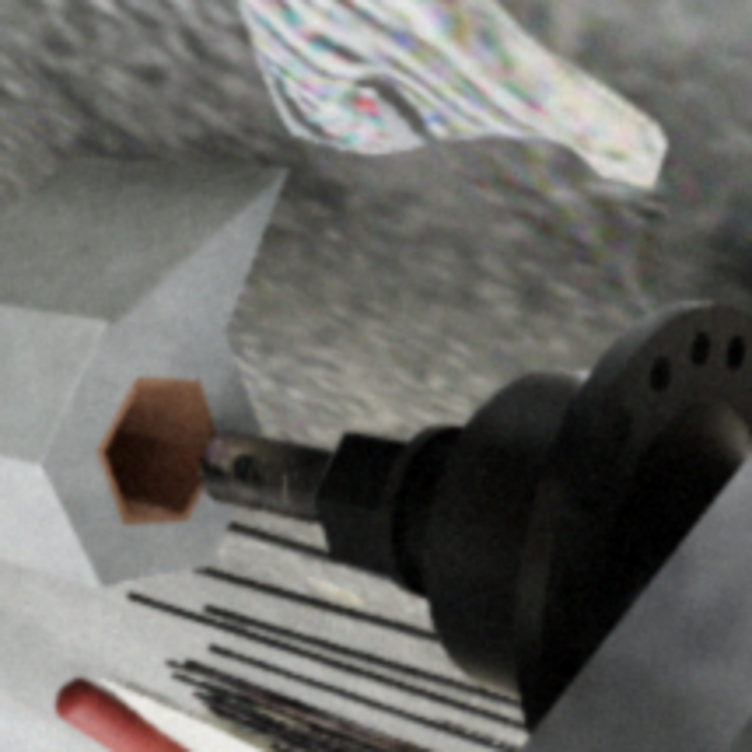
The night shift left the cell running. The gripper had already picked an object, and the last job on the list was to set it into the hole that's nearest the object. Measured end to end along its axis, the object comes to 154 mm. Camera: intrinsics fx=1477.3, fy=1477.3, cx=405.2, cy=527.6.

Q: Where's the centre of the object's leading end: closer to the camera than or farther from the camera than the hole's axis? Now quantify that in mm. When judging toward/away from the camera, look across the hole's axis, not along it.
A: 7.1 mm farther
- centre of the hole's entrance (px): [162, 451]
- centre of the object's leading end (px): [220, 465]
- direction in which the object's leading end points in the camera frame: [-0.77, -0.18, 0.61]
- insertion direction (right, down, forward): [-0.78, -0.18, 0.60]
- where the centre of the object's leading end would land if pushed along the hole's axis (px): [210, 462]
